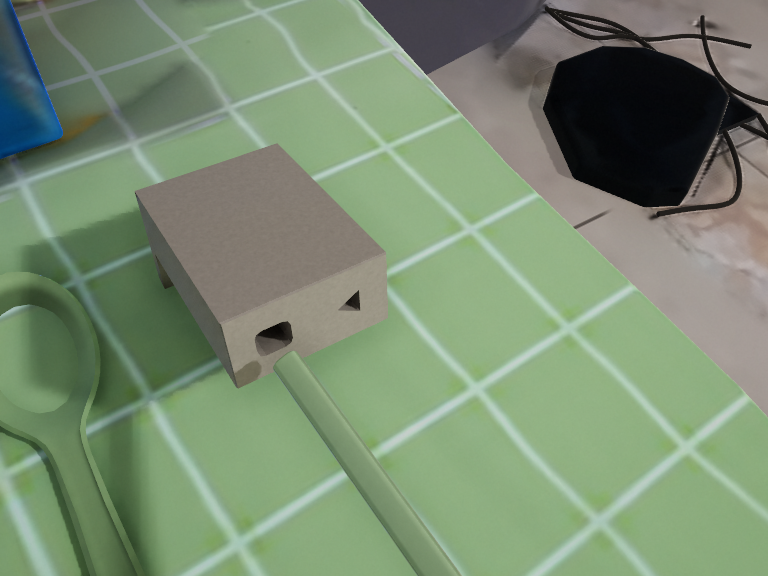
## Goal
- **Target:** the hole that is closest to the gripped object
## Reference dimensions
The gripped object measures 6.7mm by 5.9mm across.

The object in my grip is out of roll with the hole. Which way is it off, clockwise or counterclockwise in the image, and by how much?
Counterclockwise, by 21°.
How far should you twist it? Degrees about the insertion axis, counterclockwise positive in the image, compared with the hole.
-21
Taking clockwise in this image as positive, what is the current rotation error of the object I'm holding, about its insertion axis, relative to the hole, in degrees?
-21°
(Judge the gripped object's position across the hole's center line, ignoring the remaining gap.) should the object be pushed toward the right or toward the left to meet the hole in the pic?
toward the right
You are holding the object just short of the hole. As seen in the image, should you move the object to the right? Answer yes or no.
Yes
